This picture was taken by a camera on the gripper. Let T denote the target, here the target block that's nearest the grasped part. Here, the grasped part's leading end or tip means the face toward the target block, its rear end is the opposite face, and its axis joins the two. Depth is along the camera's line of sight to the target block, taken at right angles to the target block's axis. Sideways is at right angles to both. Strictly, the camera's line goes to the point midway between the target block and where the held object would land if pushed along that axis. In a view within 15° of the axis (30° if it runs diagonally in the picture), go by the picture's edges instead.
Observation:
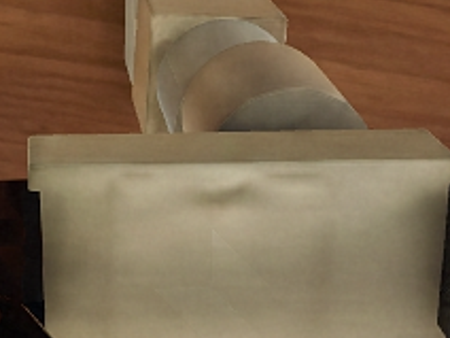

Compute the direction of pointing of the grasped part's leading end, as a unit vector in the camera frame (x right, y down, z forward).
[0.02, -0.27, 0.96]

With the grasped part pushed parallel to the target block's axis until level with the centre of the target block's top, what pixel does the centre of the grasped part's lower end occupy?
(209, 184)

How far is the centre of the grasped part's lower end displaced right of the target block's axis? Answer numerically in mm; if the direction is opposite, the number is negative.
-13

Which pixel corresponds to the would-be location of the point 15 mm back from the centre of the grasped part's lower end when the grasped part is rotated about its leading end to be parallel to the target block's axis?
(241, 262)

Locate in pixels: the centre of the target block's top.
(290, 171)

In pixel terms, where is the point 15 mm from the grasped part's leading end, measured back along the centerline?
(240, 256)

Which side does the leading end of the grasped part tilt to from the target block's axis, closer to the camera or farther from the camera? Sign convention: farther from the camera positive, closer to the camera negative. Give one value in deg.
3

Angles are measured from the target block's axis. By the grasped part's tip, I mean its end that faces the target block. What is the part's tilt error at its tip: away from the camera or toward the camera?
The tip is off by 3° away from the camera.
